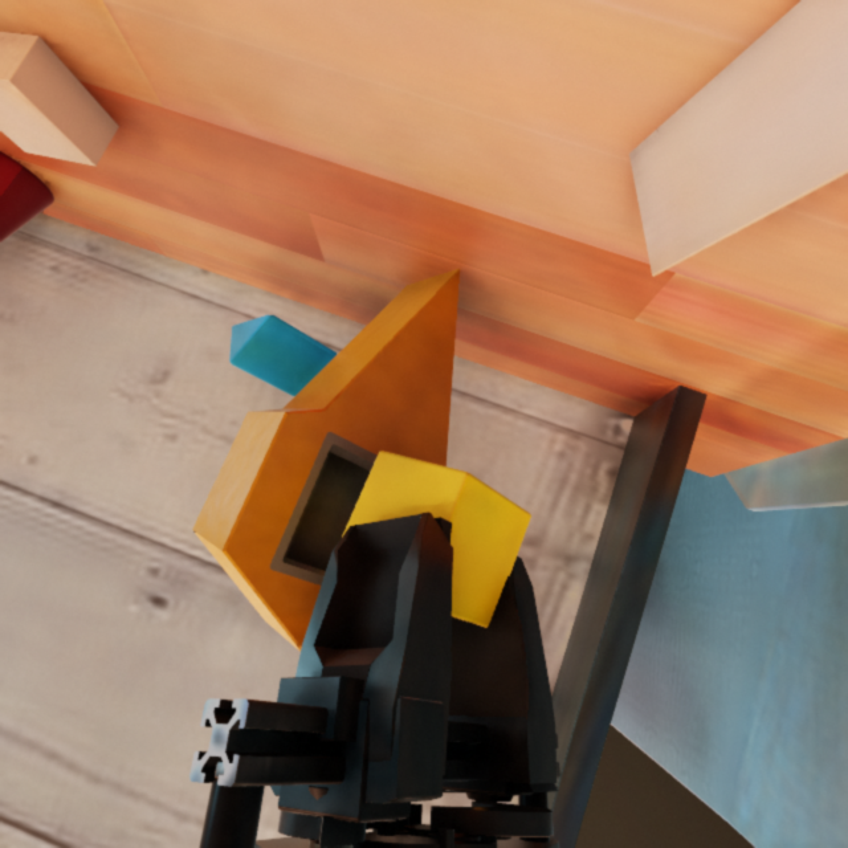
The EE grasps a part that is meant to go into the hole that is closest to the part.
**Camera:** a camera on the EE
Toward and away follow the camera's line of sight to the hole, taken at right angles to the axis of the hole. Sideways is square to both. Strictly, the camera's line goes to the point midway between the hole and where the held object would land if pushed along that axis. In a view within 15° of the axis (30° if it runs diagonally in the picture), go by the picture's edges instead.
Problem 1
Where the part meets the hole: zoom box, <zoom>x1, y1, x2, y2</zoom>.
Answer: <zoom>220, 330, 520, 630</zoom>
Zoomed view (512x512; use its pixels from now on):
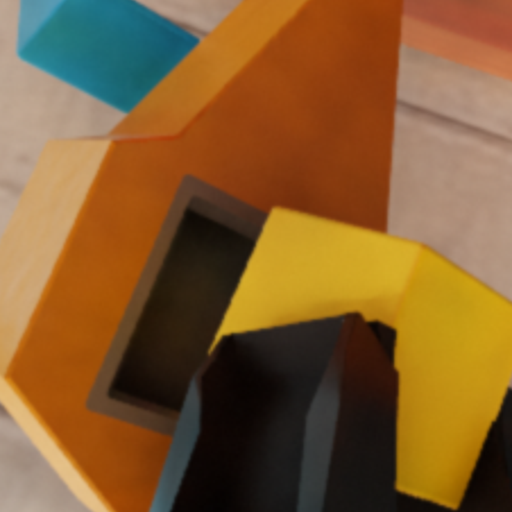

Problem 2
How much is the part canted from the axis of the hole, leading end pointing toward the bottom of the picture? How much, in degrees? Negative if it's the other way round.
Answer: -2

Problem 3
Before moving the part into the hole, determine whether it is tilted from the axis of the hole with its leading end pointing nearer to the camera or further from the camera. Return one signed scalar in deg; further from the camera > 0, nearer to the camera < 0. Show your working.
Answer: If it were straight, the part would be seen about 34° from end-on
It's seen about 46° from end-on
Its tail end leans 46 - 34 = 12° further from the camera, so its leading end points nearer to the camera
Answer: -12

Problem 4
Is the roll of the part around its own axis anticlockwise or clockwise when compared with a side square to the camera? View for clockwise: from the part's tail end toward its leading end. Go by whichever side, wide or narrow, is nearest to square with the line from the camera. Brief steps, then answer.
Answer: Across its leading end, its midline runs from (257, 420) to (333, 240)
Square to the camera, that would run from (261, 421) to (329, 238)
So it's rolled about 3° clockwise
Answer: Clockwise

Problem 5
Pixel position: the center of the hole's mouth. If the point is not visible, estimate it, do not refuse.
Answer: (237, 328)

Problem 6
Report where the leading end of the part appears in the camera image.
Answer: (296, 328)

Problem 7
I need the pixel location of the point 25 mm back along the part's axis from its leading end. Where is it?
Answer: (422, 376)

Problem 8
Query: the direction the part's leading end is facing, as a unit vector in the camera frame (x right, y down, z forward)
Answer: [-0.71, -0.13, 0.69]

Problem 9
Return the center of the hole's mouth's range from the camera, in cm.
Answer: 16.2 cm

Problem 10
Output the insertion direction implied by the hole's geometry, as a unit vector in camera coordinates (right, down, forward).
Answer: [-0.58, -0.02, 0.81]

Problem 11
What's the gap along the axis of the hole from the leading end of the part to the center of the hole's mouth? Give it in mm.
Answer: 17.0 mm

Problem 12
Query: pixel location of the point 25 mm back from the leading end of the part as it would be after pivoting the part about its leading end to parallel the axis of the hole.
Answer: (399, 360)

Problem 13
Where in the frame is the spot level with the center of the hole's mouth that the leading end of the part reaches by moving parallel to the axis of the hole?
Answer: (241, 311)

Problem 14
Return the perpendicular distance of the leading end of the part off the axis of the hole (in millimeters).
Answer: 2.8 mm

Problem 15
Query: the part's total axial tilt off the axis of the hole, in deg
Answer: 12°
